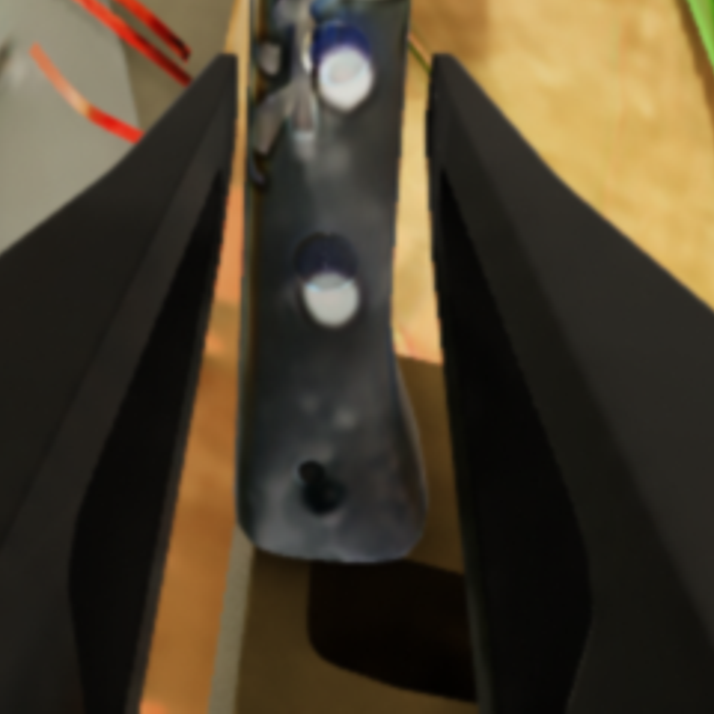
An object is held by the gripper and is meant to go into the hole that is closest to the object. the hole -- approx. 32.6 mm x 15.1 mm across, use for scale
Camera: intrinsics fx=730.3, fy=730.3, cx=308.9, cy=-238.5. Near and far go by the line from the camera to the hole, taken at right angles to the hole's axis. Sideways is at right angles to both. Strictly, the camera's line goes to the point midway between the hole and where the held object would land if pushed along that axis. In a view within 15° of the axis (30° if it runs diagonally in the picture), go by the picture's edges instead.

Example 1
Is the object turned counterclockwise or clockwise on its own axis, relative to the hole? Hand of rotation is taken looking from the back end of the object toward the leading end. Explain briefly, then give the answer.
Across its leading end, its midline runs from [254, 522] to [372, 540]
Matched to the hole, that would run from [254, 519] to [373, 542]
So it's rolled about 2° counterclockwise
So: counterclockwise

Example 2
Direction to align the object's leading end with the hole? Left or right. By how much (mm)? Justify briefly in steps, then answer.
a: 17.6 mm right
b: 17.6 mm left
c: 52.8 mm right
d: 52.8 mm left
Leading end at [313, 531], hole at [416, 622]
Gap along the axis ≈ 1.4 mm
Pushed straight in, it lands at [311, 538]
Its miss has a component of 128.2 px left
Scale that way ≈ 7.3 px/mm
Offset = 128.2 / 7.3 = 17.6 mm
So: a

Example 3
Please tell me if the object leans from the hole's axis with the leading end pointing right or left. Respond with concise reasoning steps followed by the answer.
Leading end at [313, 531]
50 mm back along its center line: [359, 246]
If it were straight, that would be at [380, 253]
The difference has a component of 22.3 px left
At about 7.05 px/mm, that's 22.3 / 7.05 = 3.2 mm
Its back end leans asin(3.2 / 50) = 4° that way, so its leading end points right
So: right

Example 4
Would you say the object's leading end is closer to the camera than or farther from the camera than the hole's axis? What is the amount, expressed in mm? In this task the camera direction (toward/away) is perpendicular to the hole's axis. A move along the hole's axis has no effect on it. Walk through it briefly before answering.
Leading end at [313, 531], hole at [416, 622]
Gap along the axis ≈ 1.4 mm
Pushed straight in, it lands at [311, 538]
Its miss has a component of 16.2 px farther from the camera
Scale that way ≈ 7.52 px/mm
Offset = 16.2 / 7.52 = 2.2 mm
So: farther, 2.2 mm
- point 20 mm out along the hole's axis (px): [446, 511]
